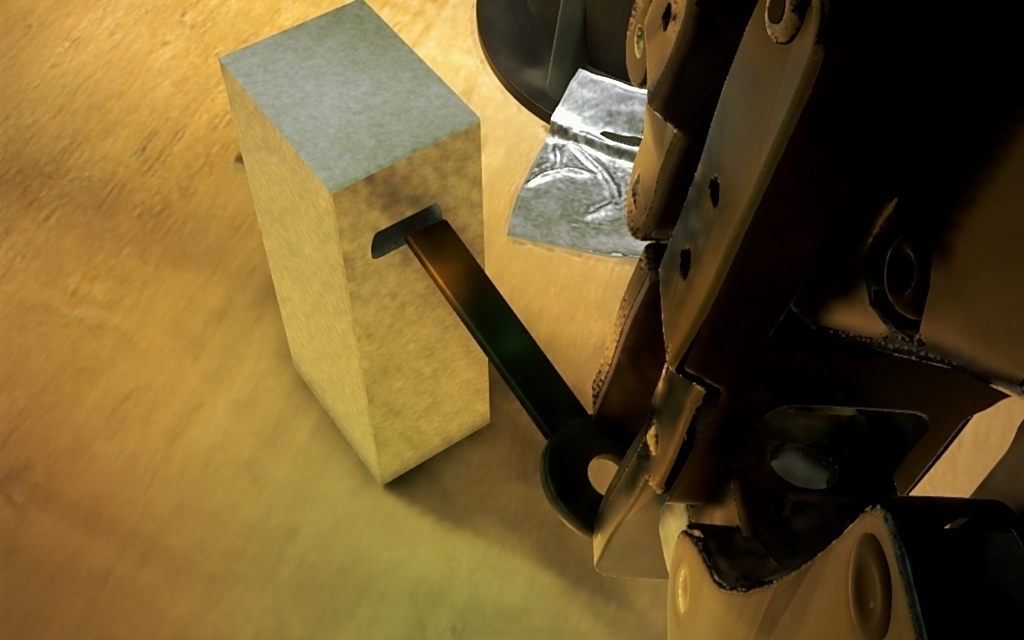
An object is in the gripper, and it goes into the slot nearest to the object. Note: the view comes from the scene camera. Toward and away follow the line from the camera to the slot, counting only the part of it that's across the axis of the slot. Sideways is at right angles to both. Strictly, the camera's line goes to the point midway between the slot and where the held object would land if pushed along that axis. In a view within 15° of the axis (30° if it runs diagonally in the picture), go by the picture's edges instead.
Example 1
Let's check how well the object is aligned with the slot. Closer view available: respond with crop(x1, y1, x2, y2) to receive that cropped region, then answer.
crop(270, 130, 550, 410)
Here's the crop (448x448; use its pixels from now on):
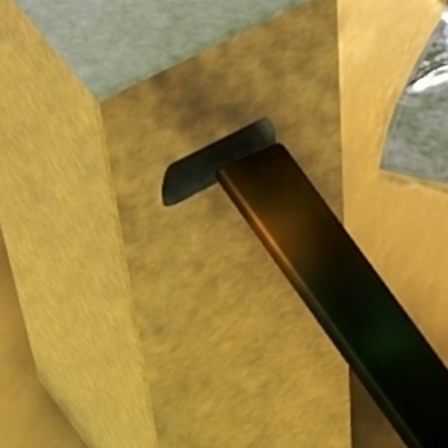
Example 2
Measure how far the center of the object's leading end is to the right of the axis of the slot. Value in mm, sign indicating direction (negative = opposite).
2.3
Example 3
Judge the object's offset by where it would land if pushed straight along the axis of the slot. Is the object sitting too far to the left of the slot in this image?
No
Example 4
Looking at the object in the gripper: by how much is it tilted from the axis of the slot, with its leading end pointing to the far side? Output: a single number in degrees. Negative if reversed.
-17
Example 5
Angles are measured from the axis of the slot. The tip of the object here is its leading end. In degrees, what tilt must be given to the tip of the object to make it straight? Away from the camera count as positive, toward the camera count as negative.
+17°
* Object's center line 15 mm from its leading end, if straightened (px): (337, 258)
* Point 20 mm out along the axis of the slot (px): (339, 301)
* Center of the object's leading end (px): (246, 154)
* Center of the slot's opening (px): (218, 161)
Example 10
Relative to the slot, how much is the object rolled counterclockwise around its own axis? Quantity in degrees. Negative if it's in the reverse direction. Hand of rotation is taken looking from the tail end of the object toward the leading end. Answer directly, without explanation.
-13
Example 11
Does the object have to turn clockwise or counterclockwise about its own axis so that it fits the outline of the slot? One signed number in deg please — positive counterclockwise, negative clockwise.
13
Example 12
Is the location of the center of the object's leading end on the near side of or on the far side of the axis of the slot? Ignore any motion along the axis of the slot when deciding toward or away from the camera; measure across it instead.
Near side
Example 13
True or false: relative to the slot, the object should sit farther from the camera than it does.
True
